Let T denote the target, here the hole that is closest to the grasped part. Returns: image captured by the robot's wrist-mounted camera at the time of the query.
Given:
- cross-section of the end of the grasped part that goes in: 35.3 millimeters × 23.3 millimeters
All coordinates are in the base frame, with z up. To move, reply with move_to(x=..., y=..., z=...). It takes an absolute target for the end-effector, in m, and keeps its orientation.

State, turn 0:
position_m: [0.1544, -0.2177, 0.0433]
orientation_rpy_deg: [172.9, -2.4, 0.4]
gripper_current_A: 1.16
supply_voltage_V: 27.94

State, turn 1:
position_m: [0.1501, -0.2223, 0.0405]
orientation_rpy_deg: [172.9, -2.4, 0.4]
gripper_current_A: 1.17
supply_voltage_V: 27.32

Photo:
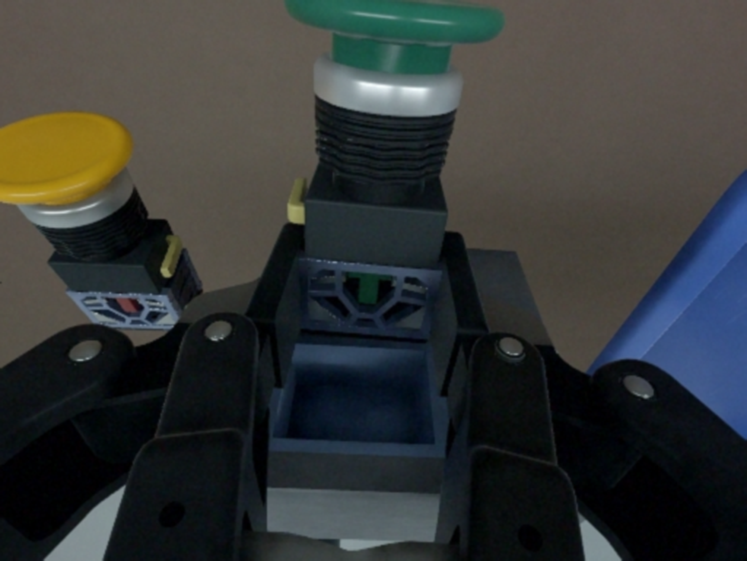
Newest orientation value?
[172.9, -2.4, 0.4]

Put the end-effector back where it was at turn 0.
move_to(x=0.1544, y=-0.2177, z=0.0433)
